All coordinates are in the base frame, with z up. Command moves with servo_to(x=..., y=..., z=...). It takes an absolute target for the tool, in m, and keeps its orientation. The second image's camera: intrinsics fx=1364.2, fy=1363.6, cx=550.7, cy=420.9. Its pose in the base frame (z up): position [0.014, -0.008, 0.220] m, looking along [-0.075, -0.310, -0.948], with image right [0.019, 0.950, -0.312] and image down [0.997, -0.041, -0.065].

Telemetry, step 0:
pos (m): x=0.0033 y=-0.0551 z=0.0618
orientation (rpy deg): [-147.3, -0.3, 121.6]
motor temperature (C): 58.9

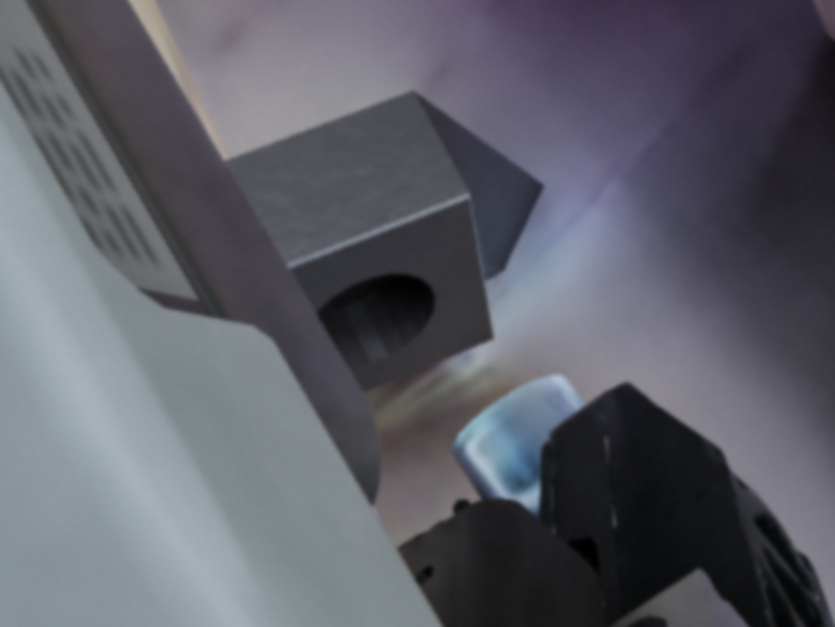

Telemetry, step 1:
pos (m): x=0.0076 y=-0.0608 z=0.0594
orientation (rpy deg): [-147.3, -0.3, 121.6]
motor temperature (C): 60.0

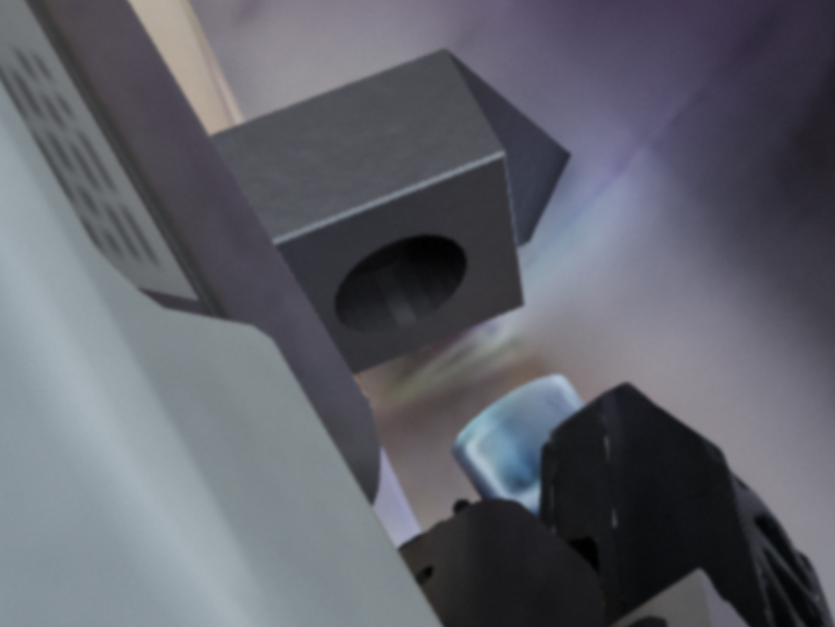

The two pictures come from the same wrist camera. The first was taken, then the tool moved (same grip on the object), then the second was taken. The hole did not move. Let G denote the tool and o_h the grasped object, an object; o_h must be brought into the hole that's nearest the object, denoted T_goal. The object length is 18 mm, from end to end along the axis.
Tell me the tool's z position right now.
0.0594 m
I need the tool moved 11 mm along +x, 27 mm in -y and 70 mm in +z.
servo_to(x=0.0186, y=-0.0878, z=0.1294)
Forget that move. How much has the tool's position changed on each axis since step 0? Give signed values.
x=0.0043 y=-0.0057 z=-0.0024
